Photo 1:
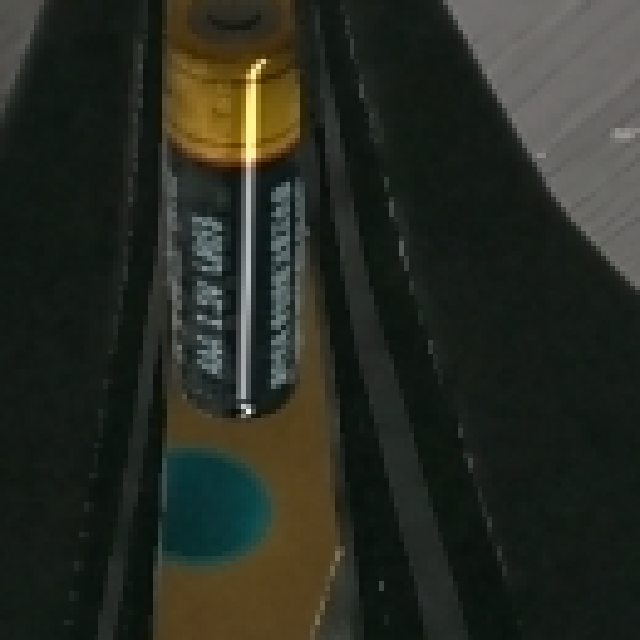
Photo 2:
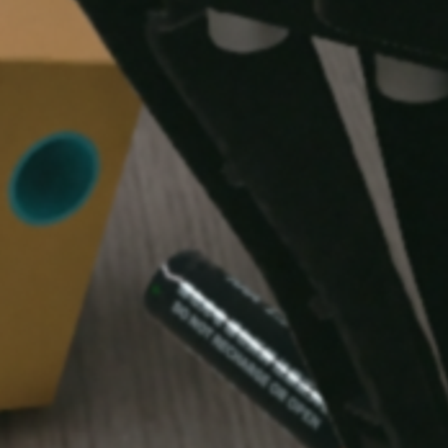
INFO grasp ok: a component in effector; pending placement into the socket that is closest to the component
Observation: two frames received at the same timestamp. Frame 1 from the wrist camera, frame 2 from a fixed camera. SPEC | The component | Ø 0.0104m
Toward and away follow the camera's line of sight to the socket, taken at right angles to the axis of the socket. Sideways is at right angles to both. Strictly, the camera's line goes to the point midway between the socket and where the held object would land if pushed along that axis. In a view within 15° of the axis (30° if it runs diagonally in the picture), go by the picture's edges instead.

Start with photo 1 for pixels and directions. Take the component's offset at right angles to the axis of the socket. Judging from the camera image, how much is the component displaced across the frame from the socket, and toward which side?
1 mm toward the left
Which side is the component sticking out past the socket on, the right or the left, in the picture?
left
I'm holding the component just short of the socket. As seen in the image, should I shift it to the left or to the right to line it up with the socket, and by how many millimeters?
To the right, 1 mm
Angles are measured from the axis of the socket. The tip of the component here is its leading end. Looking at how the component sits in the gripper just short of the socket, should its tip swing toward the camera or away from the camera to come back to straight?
Its tip should swing 4° away from the camera.
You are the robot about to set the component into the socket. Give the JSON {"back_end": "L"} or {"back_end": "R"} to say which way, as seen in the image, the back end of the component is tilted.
{"back_end": "L"}
